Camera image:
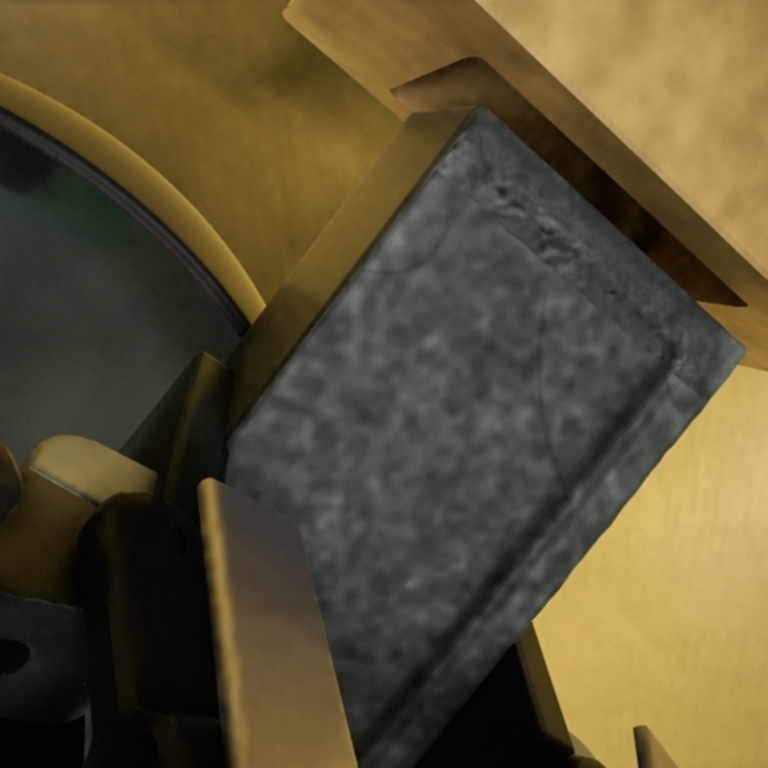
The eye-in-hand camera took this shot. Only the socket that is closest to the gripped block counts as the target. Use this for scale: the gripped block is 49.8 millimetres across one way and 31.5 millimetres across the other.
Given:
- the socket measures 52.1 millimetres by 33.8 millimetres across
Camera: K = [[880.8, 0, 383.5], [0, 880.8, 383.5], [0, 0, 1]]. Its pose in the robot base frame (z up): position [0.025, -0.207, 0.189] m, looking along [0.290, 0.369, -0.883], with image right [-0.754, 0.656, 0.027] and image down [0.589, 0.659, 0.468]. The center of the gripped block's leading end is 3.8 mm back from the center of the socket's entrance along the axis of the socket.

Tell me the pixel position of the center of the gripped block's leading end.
(576, 224)
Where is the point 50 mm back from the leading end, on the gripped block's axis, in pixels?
(357, 505)
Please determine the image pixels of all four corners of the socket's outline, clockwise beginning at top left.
(387, 90), (476, 52), (753, 309), (617, 289)
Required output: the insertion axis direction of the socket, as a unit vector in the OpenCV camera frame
[0.57, -0.82, 0.02]
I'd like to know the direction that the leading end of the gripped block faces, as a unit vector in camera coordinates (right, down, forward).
[0.61, -0.79, -0.07]
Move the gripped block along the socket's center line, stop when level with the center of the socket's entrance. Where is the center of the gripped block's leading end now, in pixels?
(591, 201)
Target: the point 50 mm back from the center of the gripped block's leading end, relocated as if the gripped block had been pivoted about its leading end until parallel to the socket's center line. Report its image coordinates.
(370, 521)
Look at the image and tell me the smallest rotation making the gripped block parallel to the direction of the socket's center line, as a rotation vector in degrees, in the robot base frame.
[1, -6, 1]
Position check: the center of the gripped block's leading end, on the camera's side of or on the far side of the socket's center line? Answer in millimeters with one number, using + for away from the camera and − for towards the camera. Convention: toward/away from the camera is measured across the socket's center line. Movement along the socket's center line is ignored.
-5
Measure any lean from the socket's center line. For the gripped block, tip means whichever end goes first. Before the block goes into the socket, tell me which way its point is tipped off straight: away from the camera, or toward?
Toward
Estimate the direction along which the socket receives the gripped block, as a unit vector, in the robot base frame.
[-0.91, -0.16, -0.39]
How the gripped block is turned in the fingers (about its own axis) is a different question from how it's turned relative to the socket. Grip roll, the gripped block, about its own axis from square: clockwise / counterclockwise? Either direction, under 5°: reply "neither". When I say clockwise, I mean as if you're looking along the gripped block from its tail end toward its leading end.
neither
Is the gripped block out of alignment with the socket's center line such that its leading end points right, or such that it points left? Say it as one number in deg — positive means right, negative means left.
3.0
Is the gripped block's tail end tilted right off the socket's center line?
No
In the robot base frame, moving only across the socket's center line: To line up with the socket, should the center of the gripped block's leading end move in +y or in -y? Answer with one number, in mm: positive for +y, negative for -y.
-2
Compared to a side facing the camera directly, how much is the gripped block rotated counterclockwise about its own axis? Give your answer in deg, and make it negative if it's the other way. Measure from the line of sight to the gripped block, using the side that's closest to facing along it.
-23.8
